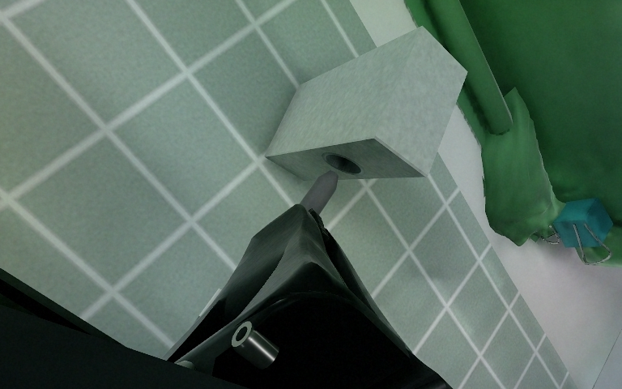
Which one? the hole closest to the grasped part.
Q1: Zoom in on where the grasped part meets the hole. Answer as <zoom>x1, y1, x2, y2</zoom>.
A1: <zoom>290, 140, 390, 240</zoom>
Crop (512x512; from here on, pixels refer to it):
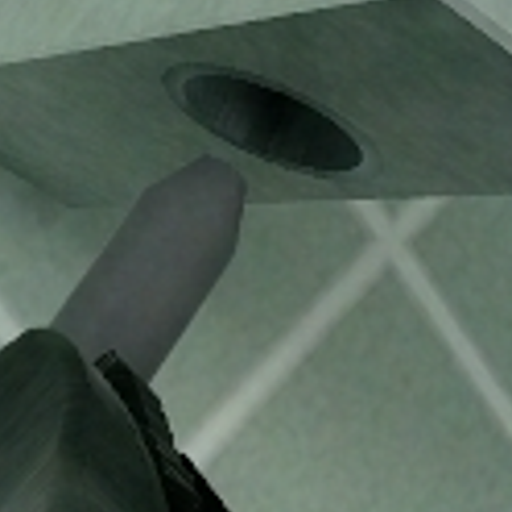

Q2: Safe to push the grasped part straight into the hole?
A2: Not yet. Tilt the grasped part's back end 9° right and 11° farther from the camera, pivoting on its leading end. Then guide it straight in.
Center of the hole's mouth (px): [272, 124]
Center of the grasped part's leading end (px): [223, 172]
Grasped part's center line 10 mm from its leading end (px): [150, 279]
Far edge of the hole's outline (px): [259, 151]
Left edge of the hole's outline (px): [183, 85]
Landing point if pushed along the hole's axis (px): [245, 121]
